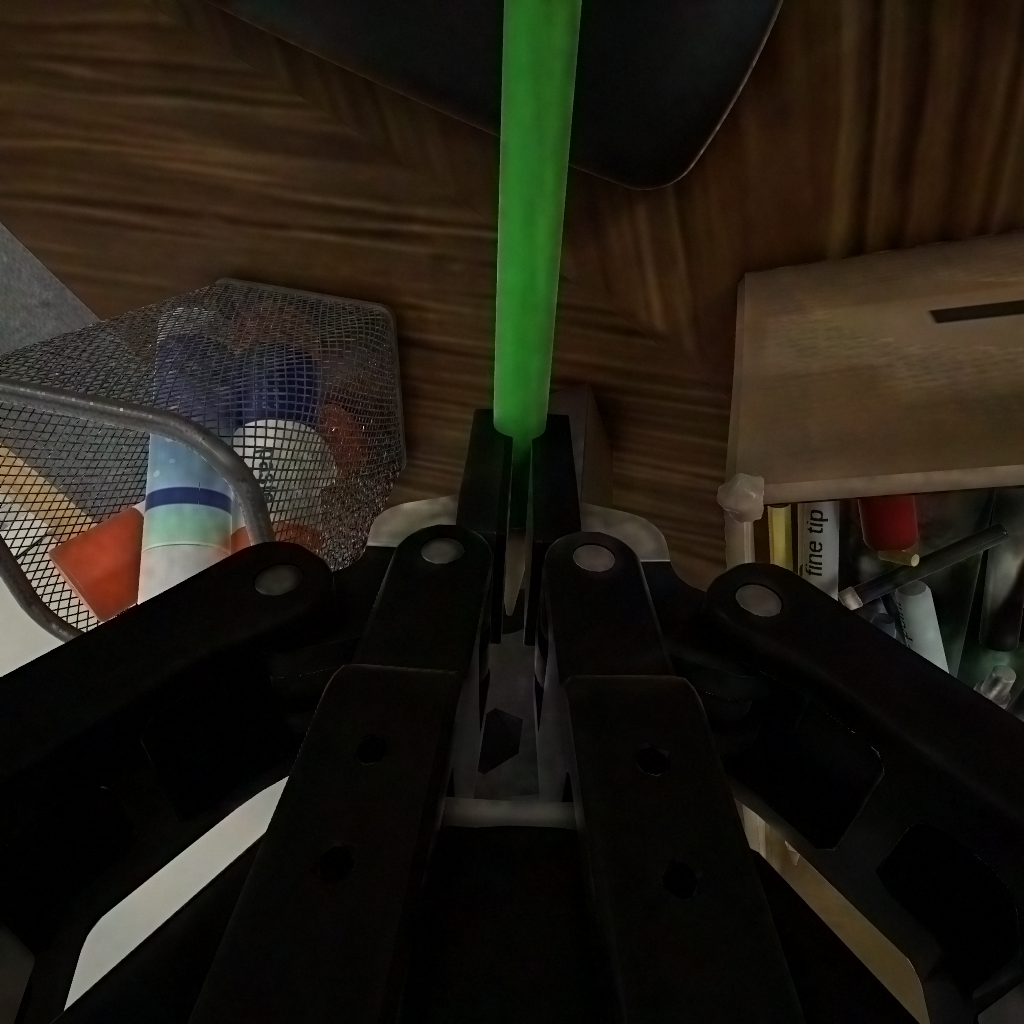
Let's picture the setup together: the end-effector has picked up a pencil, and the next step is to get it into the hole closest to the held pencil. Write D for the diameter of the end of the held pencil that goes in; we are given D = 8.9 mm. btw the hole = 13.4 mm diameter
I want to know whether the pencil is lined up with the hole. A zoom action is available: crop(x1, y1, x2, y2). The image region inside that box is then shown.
crop(400, 500, 640, 740)
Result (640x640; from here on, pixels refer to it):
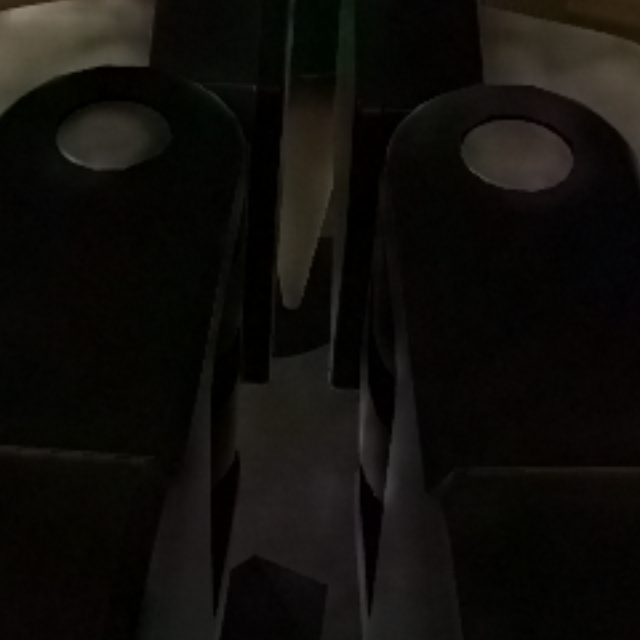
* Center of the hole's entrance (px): (300, 295)
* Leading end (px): (291, 303)
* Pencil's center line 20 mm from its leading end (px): (303, 99)
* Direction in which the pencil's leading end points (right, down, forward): [-0.04, 0.82, 0.57]
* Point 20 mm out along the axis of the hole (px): (206, 109)
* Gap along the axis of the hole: 2.9 mm
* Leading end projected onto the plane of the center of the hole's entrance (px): (304, 328)
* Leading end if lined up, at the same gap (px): (287, 270)

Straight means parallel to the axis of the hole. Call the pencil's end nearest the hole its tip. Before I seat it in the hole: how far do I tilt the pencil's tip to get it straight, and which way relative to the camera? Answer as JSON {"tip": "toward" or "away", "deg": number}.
{"tip": "toward", "deg": 8}

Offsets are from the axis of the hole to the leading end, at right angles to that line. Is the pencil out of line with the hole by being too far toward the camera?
Yes

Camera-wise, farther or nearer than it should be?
Nearer

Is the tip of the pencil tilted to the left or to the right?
The tip is tilted to the left.
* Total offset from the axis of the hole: 4.0 mm
